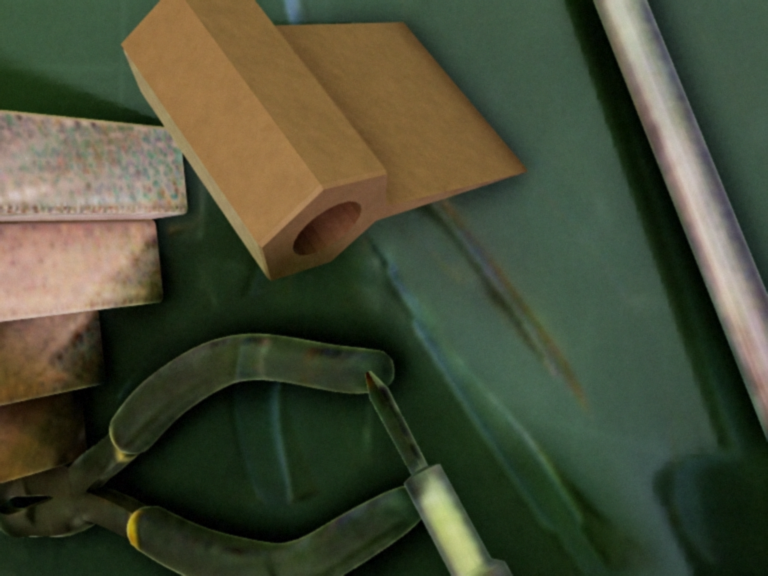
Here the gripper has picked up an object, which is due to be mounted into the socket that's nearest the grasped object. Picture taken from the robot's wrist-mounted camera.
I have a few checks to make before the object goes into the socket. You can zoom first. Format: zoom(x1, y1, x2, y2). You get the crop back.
zoom(80, 106, 550, 576)
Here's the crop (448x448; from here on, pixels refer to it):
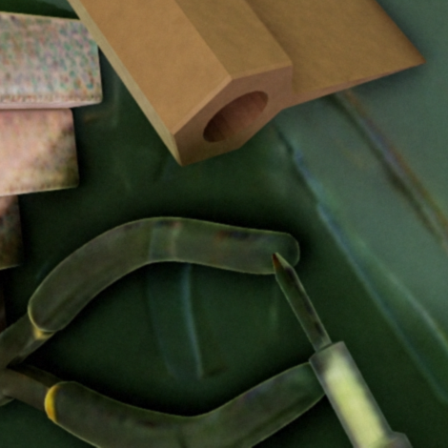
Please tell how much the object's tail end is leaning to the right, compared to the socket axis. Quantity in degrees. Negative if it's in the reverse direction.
-7
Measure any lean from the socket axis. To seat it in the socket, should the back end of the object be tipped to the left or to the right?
right
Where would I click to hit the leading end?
(274, 254)
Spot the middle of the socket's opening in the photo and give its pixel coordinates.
(236, 117)
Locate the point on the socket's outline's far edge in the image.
(243, 129)
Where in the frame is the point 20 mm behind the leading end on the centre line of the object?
(362, 420)
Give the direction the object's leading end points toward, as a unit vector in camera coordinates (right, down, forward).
[-0.46, -0.83, 0.30]
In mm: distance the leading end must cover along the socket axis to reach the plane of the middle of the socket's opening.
16.0 mm
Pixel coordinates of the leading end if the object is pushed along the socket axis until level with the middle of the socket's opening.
(198, 145)
